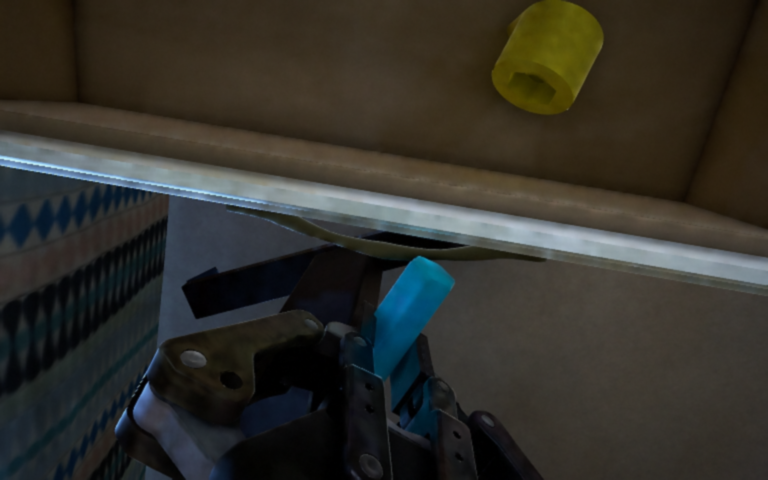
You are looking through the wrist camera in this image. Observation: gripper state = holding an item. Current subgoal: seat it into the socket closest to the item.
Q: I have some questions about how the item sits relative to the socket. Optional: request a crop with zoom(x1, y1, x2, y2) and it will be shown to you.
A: zoom(190, 0, 620, 430)
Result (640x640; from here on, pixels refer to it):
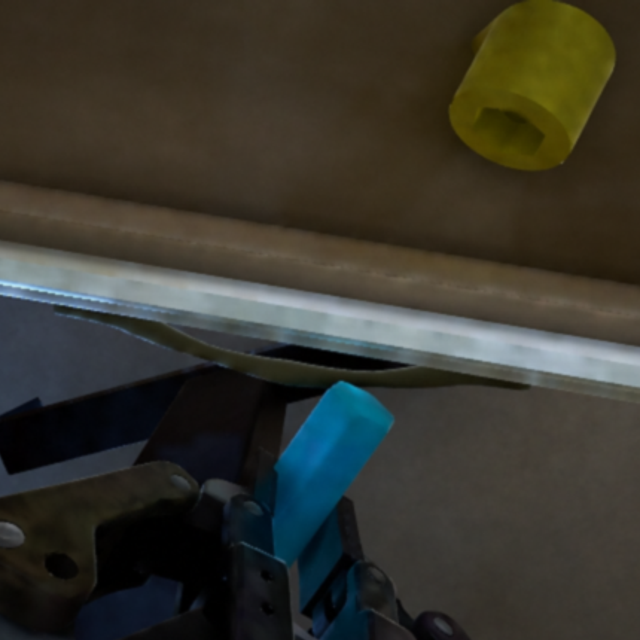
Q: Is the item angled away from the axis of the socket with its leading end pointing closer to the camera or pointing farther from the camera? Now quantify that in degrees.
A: Closer, 24 deg
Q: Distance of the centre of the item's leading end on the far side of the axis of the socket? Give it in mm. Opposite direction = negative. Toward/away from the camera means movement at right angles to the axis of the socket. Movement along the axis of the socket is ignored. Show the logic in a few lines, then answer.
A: Leading end at (365,401), socket at (507,132)
Gap along the axis ≈ 91.3 mm
Pushed straight in, it lands at (509,127)
Its miss has a component of 5.0 px closer to the camera
Scale that way ≈ 1.95 px/mm
Offset = 5.0 / 1.95 = 2.6 mm
Answer: -2.6
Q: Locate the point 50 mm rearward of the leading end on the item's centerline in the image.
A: (276,529)
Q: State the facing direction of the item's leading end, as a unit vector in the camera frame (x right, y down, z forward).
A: [0.50, -0.80, -0.31]
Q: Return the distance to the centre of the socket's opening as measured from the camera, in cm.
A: 21.0 cm
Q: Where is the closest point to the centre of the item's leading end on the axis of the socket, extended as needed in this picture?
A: (365,401)
